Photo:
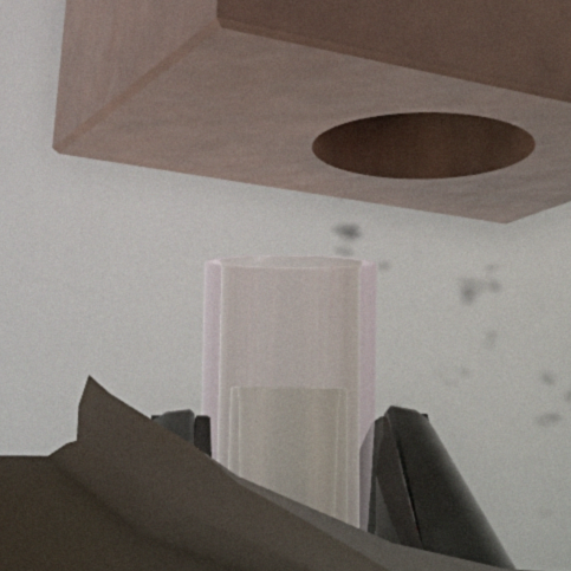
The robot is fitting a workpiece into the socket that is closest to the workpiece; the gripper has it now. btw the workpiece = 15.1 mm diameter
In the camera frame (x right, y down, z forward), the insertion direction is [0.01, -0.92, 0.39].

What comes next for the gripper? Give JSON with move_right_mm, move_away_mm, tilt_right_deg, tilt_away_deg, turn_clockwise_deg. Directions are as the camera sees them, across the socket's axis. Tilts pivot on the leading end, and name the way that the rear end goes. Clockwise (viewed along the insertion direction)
{"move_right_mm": 12.0, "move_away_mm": 3.1, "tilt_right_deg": 0, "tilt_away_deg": -8, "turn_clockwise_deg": 0}
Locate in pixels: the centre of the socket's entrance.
x=423, y=148
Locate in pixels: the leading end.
x=291, y=261
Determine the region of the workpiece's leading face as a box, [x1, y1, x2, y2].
[204, 254, 376, 268]
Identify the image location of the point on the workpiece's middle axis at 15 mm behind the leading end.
x=288, y=441
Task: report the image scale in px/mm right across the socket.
10.7
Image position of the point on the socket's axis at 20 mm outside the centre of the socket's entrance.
x=428, y=368
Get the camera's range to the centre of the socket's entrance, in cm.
12.2 cm
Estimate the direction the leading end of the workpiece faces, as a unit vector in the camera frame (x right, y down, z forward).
[0.01, -0.97, 0.26]
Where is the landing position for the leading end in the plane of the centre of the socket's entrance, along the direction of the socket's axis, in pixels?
x=293, y=138
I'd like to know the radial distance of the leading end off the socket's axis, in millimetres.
12 mm
